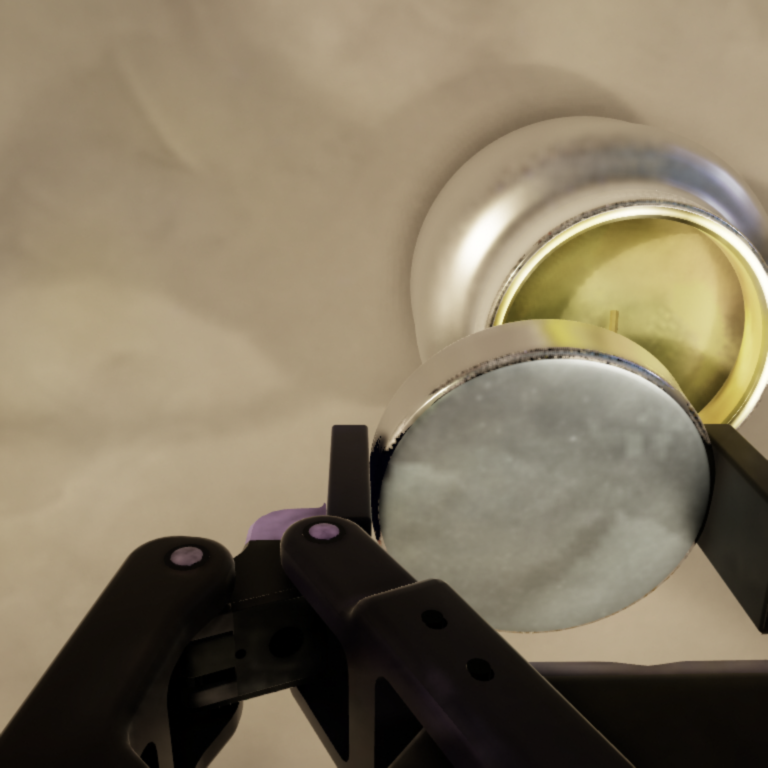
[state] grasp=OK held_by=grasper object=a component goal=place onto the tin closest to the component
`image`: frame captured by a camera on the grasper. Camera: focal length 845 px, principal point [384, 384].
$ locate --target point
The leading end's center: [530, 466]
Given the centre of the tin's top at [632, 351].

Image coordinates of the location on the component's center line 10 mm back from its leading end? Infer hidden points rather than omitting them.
[540, 496]
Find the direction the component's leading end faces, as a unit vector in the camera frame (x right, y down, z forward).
[-0.02, -0.46, 0.89]
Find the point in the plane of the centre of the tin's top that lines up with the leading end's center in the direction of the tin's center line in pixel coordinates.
[525, 453]
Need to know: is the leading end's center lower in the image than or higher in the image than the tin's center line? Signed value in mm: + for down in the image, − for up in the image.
21.7
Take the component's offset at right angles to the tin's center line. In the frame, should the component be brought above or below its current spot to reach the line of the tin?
Above
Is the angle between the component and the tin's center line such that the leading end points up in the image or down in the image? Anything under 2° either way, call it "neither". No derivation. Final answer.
up
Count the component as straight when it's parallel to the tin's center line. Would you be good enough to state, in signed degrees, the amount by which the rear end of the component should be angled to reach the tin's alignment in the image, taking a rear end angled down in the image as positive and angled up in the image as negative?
-6°
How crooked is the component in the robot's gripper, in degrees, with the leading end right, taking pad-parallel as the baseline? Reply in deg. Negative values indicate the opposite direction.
0
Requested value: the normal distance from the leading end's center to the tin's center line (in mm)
29.3
